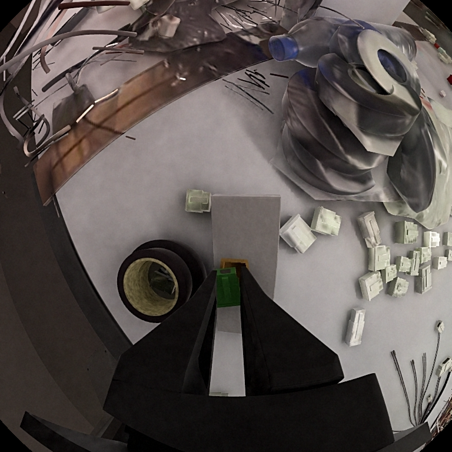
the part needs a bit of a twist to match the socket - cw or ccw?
cw

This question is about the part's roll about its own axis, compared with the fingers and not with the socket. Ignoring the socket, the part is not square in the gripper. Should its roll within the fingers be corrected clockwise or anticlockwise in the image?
Clockwise

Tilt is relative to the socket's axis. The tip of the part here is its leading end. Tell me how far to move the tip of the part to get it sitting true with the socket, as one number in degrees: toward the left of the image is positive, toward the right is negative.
-9.4°

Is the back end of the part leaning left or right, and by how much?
Right, 9.4°

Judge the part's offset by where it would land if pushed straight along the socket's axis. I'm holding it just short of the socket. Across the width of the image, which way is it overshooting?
To the left.

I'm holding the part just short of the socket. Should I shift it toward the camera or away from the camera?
I should shift it toward the camera.

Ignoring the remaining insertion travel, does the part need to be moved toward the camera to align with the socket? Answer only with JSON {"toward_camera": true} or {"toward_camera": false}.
{"toward_camera": true}

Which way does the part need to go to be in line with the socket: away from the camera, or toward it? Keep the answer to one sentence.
It needs to go toward the camera.
